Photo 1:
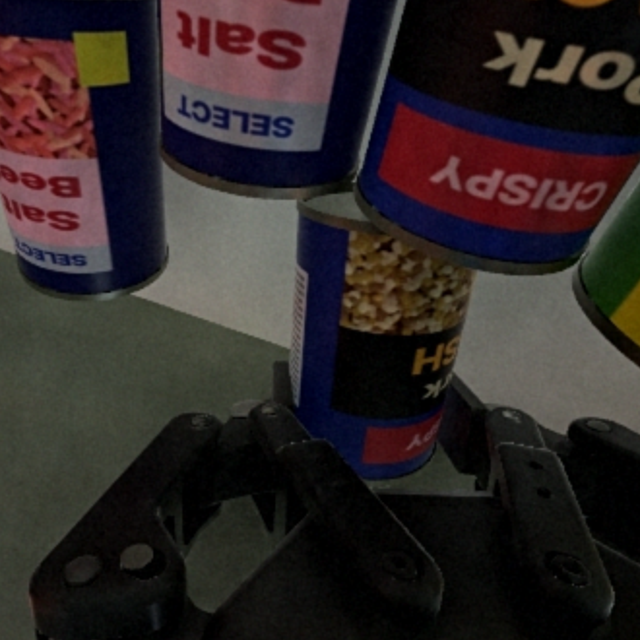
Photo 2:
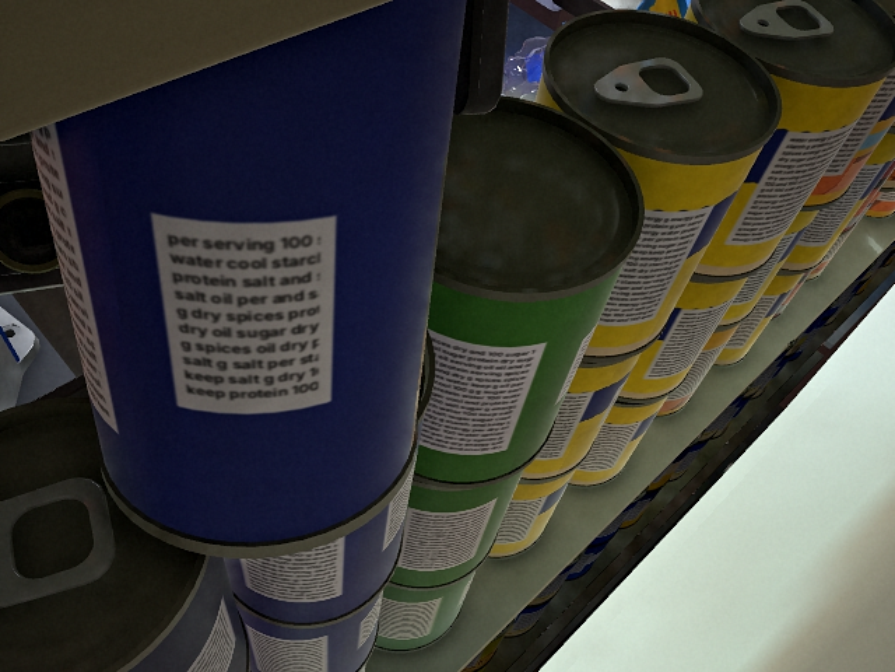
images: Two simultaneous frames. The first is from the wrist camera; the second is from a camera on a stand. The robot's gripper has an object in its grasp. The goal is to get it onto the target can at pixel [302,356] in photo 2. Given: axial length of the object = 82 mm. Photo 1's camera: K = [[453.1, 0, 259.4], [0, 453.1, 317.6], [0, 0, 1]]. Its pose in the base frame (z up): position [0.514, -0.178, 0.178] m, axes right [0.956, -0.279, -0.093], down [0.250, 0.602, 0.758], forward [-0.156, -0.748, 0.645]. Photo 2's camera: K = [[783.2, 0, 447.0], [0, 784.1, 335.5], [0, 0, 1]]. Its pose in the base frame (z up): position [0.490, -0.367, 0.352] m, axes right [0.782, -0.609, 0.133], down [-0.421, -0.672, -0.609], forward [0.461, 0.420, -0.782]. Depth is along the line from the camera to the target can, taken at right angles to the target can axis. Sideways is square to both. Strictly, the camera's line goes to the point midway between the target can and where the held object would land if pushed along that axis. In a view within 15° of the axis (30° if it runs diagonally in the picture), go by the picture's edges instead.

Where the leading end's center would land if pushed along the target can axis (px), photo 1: (398, 177)
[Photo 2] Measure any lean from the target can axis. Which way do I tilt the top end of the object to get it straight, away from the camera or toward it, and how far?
Toward the camera, 14 degrees
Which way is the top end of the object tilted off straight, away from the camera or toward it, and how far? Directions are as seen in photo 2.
Away from the camera, 14 degrees
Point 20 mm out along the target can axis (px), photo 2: (300, 290)
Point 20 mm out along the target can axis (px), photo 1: (434, 279)
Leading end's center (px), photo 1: (391, 199)
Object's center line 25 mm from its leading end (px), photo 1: (379, 282)
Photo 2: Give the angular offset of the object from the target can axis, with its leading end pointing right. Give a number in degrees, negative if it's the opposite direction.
-1
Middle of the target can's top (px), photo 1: (462, 212)
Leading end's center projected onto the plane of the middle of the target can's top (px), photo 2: (266, 448)
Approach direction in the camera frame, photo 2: [-0.13, 0.61, 0.78]
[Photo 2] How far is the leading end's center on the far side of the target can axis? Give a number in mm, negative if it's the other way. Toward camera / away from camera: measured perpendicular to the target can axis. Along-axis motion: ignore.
-19.9
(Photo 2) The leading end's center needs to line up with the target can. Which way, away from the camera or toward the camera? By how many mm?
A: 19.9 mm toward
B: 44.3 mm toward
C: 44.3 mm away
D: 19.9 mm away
D
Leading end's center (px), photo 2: (264, 430)
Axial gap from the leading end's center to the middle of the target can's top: 6.5 mm
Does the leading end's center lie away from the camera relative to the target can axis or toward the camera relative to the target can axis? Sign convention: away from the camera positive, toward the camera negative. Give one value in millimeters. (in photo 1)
11.9
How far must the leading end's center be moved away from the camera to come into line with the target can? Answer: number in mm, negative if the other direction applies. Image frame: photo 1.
-11.9
